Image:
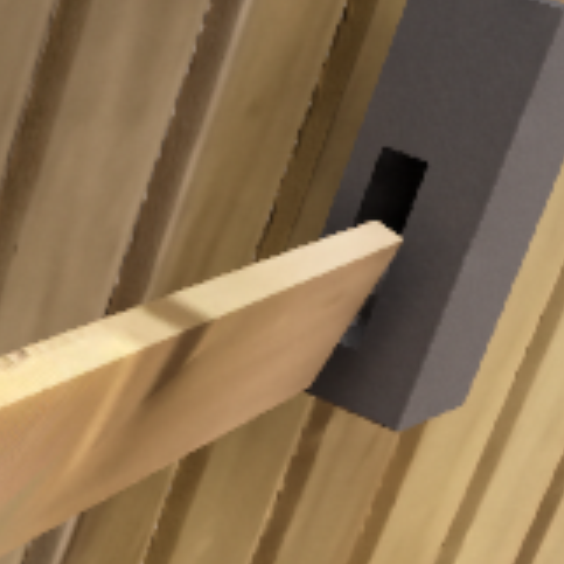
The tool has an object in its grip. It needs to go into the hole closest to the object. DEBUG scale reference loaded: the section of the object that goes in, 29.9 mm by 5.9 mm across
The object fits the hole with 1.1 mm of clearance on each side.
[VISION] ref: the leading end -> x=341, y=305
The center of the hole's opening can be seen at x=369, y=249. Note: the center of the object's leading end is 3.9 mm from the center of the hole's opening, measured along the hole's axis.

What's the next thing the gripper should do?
Tilt the object's back end 7.0° toward the top of the picture and 5.5° nearer to the camera, pivoting on its leading end. Twist it 13.7° anticlockwise, as seen from its back end. Shift the object 0.0085 m toward the top of the picture and 0.0043 m nearer to the camera. Then guide it straight in.

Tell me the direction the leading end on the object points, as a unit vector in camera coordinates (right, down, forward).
[0.55, -0.27, 0.79]

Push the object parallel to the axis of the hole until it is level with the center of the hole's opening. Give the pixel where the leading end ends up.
x=349, y=304
